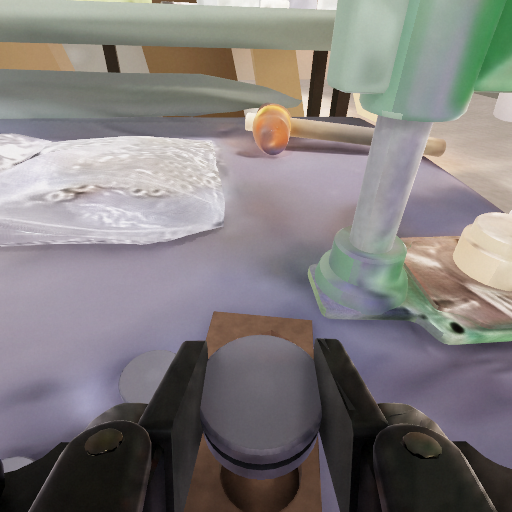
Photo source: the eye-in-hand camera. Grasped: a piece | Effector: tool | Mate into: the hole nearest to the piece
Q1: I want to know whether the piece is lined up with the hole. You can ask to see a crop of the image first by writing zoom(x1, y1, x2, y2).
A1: zoom(160, 312, 360, 512)
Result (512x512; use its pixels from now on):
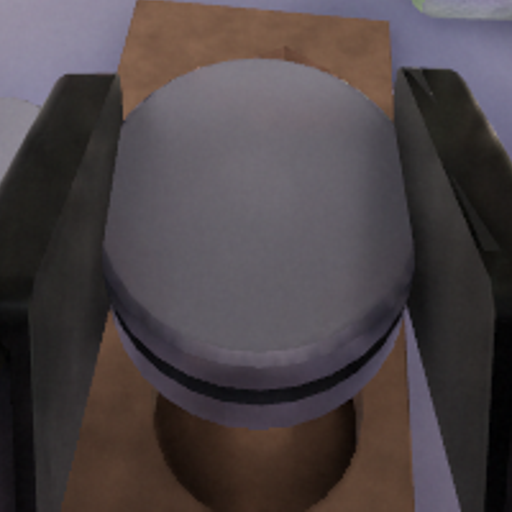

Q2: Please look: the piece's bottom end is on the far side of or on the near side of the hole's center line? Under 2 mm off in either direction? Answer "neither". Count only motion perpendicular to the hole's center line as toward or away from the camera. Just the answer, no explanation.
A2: near side

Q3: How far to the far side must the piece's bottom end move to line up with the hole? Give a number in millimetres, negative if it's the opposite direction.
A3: 10.6
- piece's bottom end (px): (257,264)
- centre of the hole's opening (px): (257,393)
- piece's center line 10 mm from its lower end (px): (257,215)
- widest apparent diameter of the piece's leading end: 299 px
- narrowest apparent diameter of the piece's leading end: 293 px
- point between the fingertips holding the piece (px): (257,156)
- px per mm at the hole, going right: 6.1
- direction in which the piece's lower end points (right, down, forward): [0.01, 0.81, 0.59]
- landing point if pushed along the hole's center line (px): (243,466)
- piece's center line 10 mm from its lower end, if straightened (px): (260,215)
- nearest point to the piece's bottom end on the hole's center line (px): (274,182)
